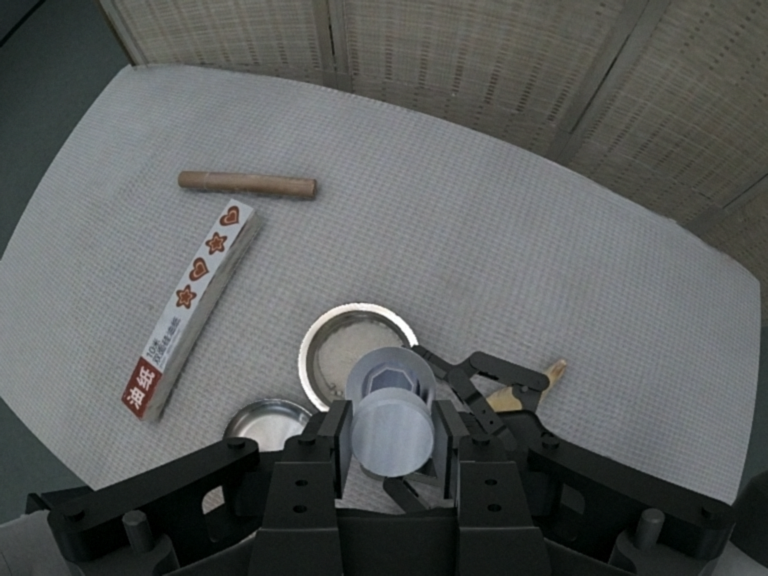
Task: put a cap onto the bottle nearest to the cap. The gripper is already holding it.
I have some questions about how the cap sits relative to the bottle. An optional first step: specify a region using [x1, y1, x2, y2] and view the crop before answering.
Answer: [330, 320, 510, 500]
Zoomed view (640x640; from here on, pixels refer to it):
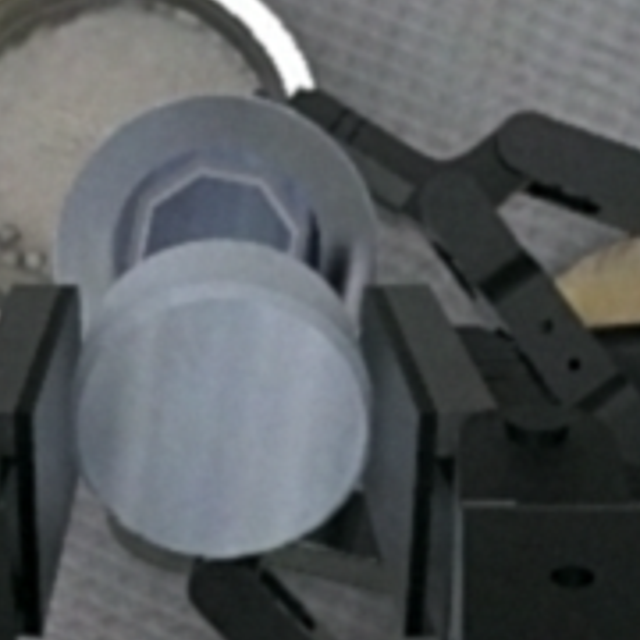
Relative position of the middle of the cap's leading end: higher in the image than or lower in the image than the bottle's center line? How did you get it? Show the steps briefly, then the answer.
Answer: Leading end at [220, 371], bottle at [217, 247]
Gap along the axis ≈ 38.1 mm
Pushed straight on, it lands at [217, 354]
Its miss has a component of 107.6 px toward the bottom of the picture
Scale that way ≈ 7.04 px/mm
Offset = 107.6 / 7.04 = 15.3 mm
Answer: Lower
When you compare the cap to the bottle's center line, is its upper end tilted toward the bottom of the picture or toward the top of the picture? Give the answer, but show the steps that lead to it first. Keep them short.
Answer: Leading end at [220, 371]
10 mm back along its center line: [221, 406]
If it were straight, that would be at [221, 377]
The difference has a component of 29.0 px toward the bottom of the picture
At about 9.34 px/mm, that's 29.0 / 9.34 = 3.1 mm
Its upper end leans asin(3.1 / 10) = 18° that way, so its leading end points toward the top of the picture
Answer: Down
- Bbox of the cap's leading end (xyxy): [81, 239, 360, 493]
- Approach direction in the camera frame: [0.01, 0.29, 0.96]
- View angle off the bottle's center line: 2 degrees
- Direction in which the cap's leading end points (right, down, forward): [0.02, -0.02, 1.00]
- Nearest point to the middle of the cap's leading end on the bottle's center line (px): [220, 237]
